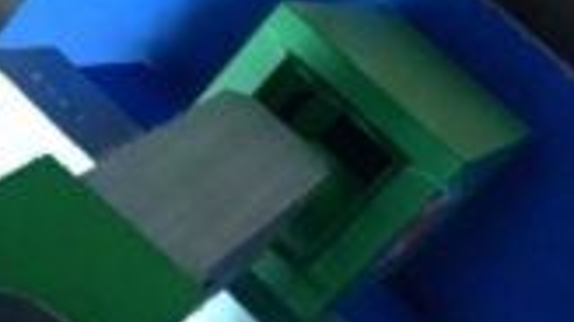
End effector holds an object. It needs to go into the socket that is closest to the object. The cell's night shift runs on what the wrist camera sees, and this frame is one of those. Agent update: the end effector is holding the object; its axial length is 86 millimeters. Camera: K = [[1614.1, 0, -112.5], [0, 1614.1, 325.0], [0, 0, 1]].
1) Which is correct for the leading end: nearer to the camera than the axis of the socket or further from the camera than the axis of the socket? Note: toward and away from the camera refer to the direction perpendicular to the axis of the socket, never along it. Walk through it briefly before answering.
Leading end at [259, 164], socket at [295, 164]
Gap along the axis ≈ 1.8 mm
Pushed straight in, it lands at [264, 162]
Its miss has a component of 30.0 px further from the camera
Scale that way ≈ 9.12 px/mm
Offset = 30.0 / 9.12 = 3.3 mm
Answer: Further
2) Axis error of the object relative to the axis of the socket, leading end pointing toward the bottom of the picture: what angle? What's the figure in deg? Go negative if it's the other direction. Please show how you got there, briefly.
Leading end at [259, 164]
30 mm back along its center line: [143, 245]
If it were straight, that would be at [165, 190]
The difference has a component of 47.5 px toward the bottom of the picture
At about 10.73 px/mm, that's 47.5 / 10.73 = 4.4 mm
Its back end leans asin(4.4 / 30) = 8° that way, so its leading end points toward the top of the picture
Answer: -8
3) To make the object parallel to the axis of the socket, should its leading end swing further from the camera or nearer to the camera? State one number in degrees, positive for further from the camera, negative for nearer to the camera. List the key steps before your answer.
If it were straight, the object would be seen about 17° from end-on
It's seen about 25° from end-on
Its back end leans 25 - 17 = 8° further from the camera, so its leading end points nearer to the camera
Answer: 8
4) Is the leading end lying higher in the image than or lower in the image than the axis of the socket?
Higher
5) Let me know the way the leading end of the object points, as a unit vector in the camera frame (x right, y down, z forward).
[0.54, -0.33, 0.77]
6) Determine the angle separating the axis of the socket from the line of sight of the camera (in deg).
16 deg
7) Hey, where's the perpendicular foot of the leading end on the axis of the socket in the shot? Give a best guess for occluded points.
[291, 166]
